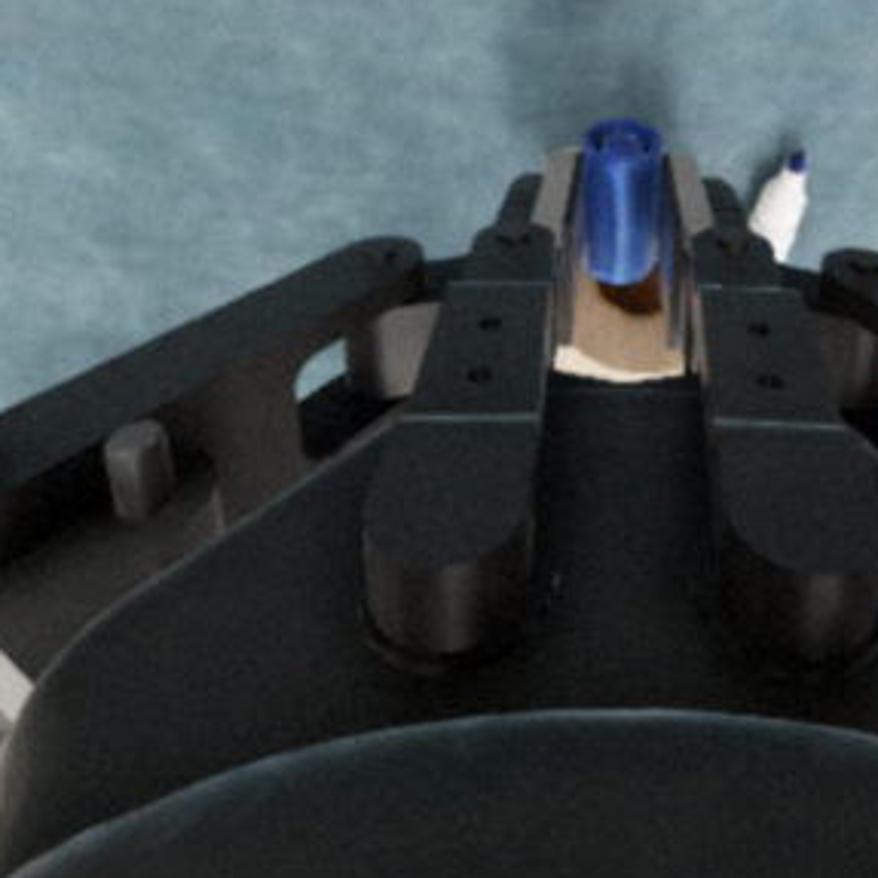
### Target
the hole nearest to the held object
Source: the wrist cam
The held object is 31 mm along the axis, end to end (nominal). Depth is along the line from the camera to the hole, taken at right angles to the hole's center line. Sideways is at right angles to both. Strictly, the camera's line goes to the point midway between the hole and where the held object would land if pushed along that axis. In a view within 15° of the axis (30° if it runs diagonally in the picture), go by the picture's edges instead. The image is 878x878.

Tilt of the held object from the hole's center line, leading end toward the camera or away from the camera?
Toward
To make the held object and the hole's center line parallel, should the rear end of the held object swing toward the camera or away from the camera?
Toward
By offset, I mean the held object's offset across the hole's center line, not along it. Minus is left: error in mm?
-5.0 mm
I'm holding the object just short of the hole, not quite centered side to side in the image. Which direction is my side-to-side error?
Leftward.
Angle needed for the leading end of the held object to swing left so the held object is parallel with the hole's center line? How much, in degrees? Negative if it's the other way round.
15
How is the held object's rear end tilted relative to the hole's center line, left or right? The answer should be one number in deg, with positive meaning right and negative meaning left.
-15
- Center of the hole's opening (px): (639, 270)
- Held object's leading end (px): (618, 260)
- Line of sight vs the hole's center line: 25 deg
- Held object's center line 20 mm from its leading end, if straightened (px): (634, 219)
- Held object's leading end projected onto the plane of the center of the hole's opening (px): (615, 269)
